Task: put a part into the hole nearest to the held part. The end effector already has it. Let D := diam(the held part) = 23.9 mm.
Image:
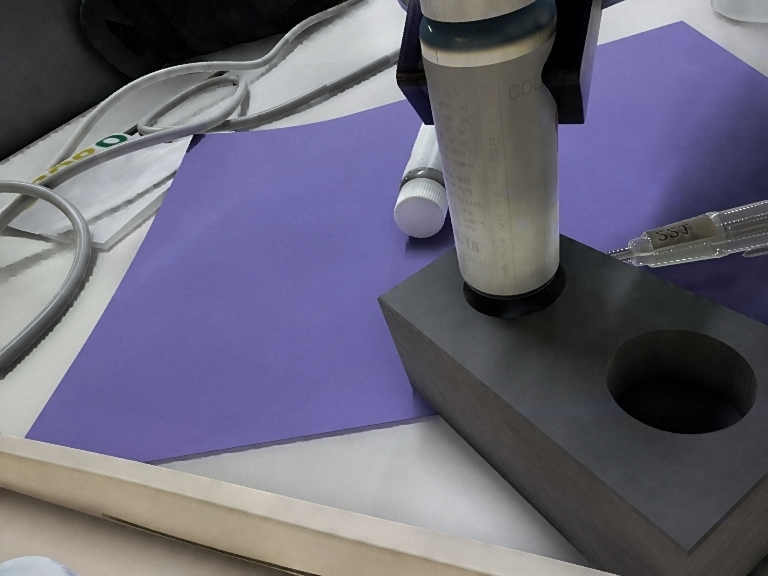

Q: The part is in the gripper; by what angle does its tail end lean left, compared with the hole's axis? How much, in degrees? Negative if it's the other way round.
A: -4

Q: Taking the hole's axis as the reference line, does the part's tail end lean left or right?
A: right

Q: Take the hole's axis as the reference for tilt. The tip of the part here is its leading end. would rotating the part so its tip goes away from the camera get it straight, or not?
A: no

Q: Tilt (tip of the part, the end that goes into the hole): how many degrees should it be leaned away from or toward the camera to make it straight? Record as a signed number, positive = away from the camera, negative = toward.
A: -5°

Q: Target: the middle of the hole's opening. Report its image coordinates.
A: [513, 282]

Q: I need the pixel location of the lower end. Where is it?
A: [509, 268]

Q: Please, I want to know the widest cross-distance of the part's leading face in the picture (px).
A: 96 px

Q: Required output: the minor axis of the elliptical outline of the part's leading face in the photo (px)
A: 64 px

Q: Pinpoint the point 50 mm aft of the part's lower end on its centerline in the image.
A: [490, 76]

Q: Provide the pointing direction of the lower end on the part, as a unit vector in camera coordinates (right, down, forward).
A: [0.22, 0.70, 0.68]

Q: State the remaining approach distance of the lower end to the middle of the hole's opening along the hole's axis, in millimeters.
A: 4.9 mm

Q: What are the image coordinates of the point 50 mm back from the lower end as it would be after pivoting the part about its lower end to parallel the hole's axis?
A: [472, 71]

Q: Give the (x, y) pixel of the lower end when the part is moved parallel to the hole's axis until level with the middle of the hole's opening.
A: [511, 283]
